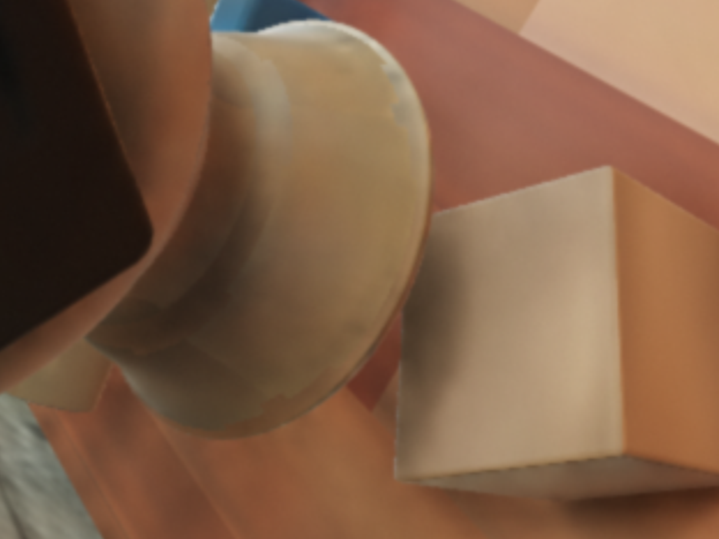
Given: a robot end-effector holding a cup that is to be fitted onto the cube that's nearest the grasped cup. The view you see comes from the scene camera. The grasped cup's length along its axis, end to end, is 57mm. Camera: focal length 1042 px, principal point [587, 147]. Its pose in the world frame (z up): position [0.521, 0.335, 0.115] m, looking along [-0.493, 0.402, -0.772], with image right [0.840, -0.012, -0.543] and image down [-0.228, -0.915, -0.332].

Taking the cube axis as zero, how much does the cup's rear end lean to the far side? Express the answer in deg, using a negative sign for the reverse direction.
-5

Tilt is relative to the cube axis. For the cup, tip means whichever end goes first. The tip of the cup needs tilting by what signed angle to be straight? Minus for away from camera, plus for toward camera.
+5°
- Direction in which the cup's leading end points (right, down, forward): [0.47, 0.31, 0.82]

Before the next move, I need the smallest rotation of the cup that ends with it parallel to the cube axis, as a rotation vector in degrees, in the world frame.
[-2, -5, 0]

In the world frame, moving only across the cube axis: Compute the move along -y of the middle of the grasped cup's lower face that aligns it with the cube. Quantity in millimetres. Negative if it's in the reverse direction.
8
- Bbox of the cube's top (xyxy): [390, 161, 621, 480]
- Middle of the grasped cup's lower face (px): [271, 223]

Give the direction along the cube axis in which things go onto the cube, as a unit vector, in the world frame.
[0.00, 0.00, -1.00]

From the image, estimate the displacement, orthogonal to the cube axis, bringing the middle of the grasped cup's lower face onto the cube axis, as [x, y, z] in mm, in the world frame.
[13.3, -7.8, 0.0]
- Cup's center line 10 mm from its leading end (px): [191, 195]

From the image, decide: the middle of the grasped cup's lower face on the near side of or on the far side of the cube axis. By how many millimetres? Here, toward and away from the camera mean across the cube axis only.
15 mm to the far side

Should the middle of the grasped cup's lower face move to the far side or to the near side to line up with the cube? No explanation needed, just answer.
Near side
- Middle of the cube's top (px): [501, 322]

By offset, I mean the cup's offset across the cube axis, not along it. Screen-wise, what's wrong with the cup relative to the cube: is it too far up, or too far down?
It's too far up on the screen.

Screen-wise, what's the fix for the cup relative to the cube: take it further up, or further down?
Take it further down on the screen.
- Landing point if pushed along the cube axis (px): [408, 271]
